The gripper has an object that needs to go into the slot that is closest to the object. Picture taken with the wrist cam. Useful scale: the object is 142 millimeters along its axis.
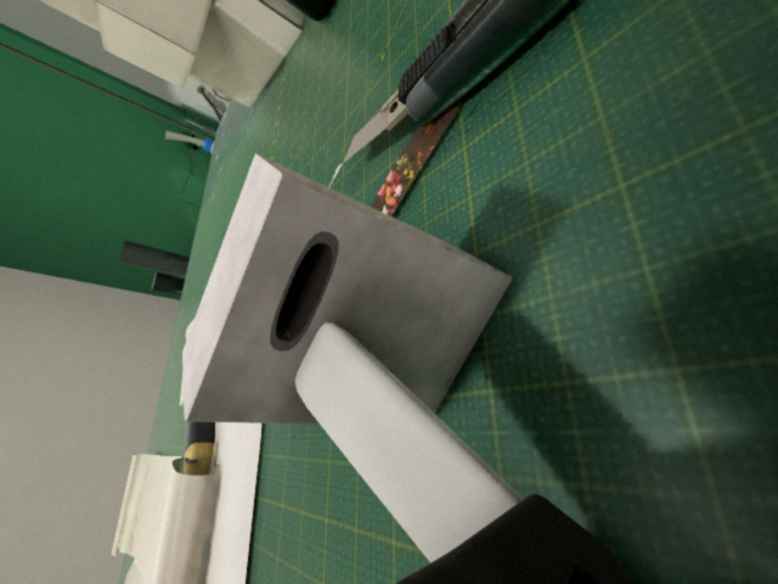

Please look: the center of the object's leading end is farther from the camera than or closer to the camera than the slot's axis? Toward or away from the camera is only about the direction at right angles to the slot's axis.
farther

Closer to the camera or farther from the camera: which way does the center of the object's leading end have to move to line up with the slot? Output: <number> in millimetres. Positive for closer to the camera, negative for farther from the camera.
15.2

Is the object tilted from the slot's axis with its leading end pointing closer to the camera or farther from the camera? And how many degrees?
19° closer

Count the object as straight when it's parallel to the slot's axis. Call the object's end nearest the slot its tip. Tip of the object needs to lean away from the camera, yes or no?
Yes

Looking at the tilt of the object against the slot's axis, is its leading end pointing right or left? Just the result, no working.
left

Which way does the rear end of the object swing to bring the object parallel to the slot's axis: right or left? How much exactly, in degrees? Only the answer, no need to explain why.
11° left
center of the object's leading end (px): [308, 350]
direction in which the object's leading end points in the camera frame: [-0.68, -0.55, 0.48]
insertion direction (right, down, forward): [-0.46, -0.43, 0.78]
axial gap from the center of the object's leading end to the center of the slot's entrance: 0.8 mm
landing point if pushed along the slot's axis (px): [307, 349]
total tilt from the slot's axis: 22°
